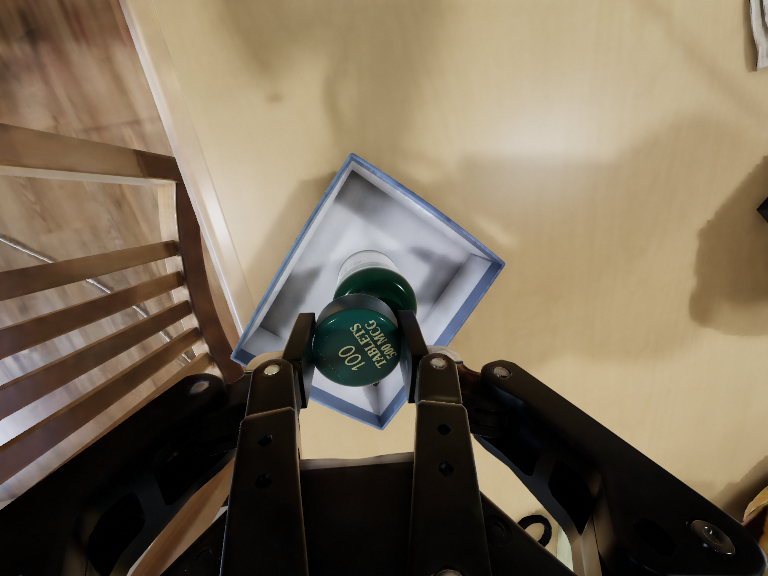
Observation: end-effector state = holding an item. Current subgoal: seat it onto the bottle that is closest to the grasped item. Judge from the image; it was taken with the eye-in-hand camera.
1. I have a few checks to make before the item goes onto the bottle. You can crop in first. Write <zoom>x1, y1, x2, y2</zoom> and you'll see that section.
<zoom>240, 230, 420, 410</zoom>
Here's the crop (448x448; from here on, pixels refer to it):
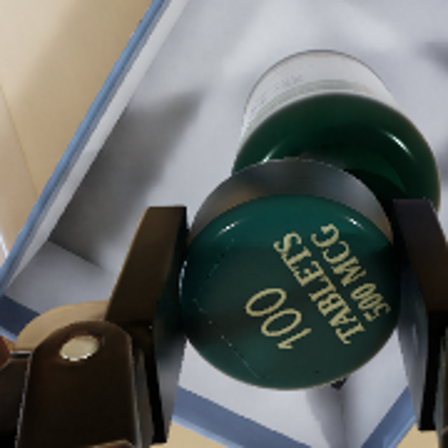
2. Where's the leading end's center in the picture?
(291, 250)
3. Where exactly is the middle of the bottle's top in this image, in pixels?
(346, 241)
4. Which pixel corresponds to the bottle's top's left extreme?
(269, 252)
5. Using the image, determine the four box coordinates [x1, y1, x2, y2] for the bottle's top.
[268, 169, 421, 311]
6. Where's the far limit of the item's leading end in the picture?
(304, 334)
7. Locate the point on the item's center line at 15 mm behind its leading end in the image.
(291, 294)
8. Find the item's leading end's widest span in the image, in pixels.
204 px
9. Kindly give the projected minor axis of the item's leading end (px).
177 px
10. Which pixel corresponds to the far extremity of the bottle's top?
(354, 310)
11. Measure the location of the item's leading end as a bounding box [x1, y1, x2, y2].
[187, 157, 392, 335]
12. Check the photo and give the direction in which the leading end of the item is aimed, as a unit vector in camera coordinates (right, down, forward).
[-0.08, -0.37, 0.92]
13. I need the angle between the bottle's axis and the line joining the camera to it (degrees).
23.4°
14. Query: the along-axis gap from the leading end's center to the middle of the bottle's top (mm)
5 mm
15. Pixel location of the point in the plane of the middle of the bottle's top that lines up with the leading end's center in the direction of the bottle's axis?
(291, 241)
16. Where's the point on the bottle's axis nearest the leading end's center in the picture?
(348, 251)
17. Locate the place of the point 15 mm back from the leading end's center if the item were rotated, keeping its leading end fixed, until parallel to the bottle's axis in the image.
(292, 285)
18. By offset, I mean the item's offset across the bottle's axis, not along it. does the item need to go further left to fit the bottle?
no
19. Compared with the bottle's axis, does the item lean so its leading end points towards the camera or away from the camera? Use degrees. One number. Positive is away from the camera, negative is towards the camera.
-6.5
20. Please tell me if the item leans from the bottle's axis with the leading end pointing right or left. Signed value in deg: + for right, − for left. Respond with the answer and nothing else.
+1.9
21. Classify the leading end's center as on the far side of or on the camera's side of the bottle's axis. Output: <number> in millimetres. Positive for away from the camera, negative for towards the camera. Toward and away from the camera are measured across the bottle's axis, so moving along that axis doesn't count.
-2
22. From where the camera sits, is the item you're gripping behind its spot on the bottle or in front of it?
In front
